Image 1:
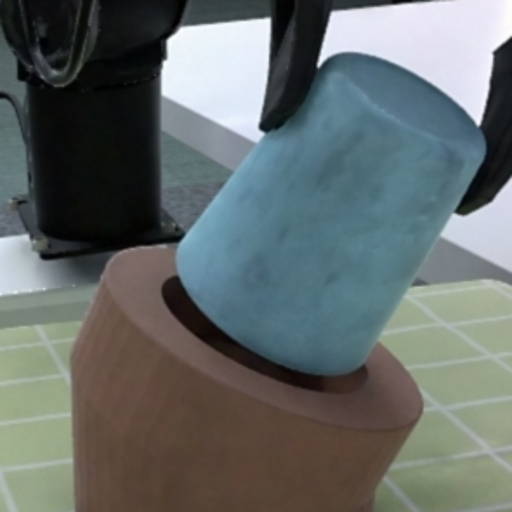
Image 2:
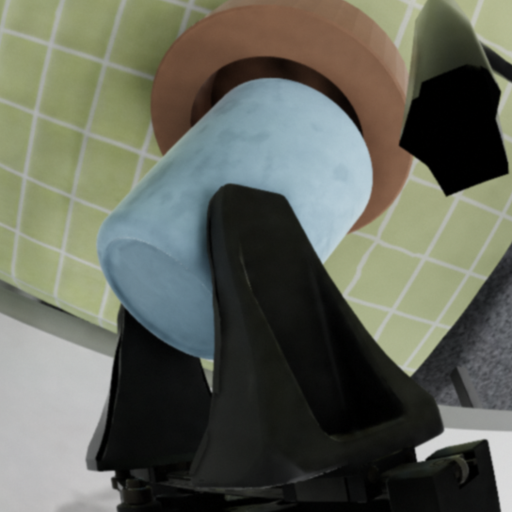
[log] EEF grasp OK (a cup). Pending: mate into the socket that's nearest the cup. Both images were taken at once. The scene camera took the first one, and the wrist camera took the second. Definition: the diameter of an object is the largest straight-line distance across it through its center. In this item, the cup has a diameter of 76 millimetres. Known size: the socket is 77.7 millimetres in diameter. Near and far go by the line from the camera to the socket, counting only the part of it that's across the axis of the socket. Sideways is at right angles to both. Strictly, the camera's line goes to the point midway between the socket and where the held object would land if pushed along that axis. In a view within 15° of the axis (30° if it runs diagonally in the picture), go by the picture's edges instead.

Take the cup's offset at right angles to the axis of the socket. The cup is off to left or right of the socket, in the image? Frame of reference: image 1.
Left

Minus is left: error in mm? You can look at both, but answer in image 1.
-2.4 mm

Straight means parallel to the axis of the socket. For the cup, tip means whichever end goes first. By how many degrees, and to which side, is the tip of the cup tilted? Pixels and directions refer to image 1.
7° to the left

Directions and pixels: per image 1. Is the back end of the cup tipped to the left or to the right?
right

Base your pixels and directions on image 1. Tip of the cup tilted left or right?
Left

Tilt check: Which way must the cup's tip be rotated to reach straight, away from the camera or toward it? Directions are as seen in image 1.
The tip must be rotated 9° toward the camera.

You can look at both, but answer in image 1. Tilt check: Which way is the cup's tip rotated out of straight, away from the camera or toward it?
The tip is rotated 9° away from the camera.

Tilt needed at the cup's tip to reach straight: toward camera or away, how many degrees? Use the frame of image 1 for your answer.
Toward, 9°

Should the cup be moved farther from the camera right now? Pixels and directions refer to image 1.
No

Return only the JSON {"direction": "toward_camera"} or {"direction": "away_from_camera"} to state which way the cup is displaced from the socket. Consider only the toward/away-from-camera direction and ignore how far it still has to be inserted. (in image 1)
{"direction": "away_from_camera"}
